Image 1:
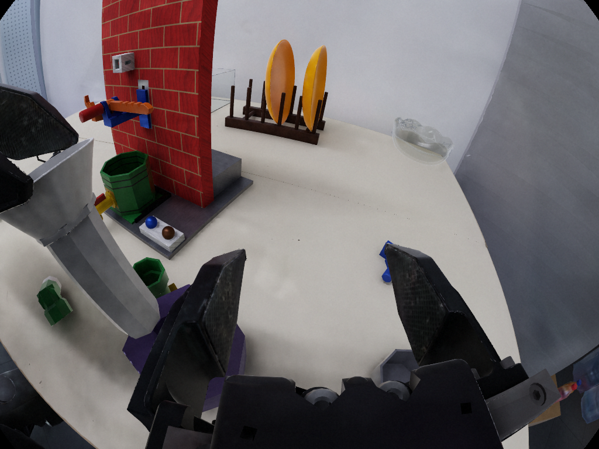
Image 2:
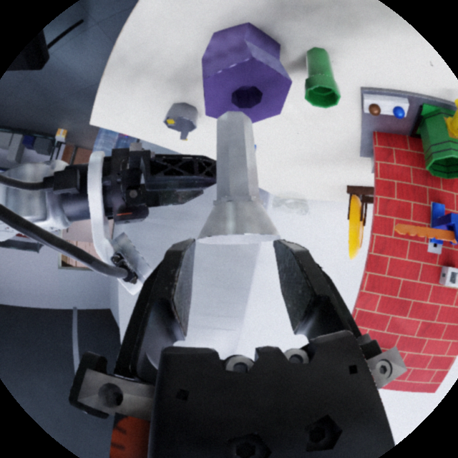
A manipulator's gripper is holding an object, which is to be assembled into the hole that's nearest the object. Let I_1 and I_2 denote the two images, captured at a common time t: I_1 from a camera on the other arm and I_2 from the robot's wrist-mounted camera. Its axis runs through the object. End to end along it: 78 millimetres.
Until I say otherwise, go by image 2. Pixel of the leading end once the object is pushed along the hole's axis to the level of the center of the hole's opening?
[228, 96]
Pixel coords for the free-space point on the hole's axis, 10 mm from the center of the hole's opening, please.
[249, 105]
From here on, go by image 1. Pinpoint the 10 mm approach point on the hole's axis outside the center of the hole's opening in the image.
[160, 319]
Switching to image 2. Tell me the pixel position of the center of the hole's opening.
[246, 97]
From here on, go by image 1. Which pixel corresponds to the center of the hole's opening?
[169, 329]
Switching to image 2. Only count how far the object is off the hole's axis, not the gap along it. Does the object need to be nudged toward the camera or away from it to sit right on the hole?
Away from it
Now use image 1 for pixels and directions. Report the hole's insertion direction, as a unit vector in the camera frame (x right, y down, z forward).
[0.17, 0.81, 0.56]
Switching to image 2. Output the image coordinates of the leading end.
[233, 121]
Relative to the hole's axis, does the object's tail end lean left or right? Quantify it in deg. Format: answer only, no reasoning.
left, 5.1 degrees
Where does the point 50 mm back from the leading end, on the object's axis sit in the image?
[237, 189]
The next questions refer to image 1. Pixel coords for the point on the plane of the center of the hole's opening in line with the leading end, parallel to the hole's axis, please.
[171, 348]
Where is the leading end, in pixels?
[141, 318]
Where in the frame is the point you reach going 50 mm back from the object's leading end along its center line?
[77, 238]
